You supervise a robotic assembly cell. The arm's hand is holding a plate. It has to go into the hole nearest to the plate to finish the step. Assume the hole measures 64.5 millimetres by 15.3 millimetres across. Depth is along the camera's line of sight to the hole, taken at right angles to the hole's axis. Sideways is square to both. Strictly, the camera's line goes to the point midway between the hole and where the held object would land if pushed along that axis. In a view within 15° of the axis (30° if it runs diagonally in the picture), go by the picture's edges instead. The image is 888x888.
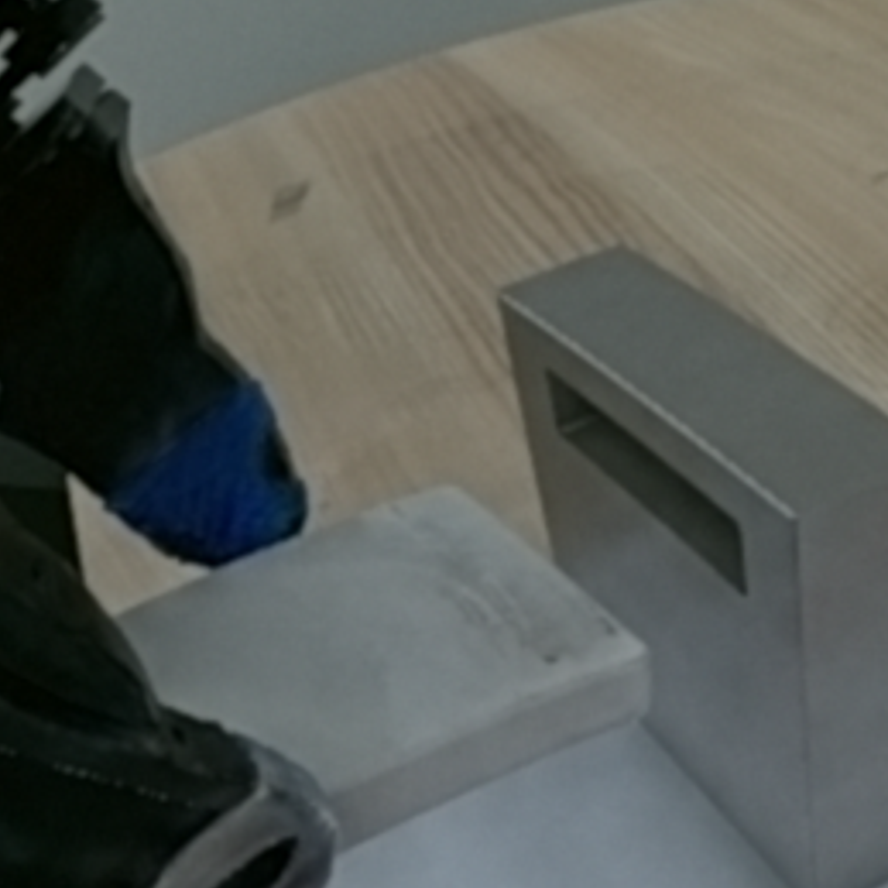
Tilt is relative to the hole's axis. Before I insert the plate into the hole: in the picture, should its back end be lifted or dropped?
Dropped

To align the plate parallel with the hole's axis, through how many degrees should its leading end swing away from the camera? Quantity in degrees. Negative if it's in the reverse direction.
-11

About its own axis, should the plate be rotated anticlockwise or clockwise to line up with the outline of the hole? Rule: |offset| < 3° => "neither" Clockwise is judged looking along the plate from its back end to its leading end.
neither
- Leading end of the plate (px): (549, 586)
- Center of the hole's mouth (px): (638, 471)
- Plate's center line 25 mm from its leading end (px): (406, 640)
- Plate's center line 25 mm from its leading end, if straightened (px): (407, 661)
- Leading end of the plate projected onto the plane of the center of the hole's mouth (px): (667, 531)
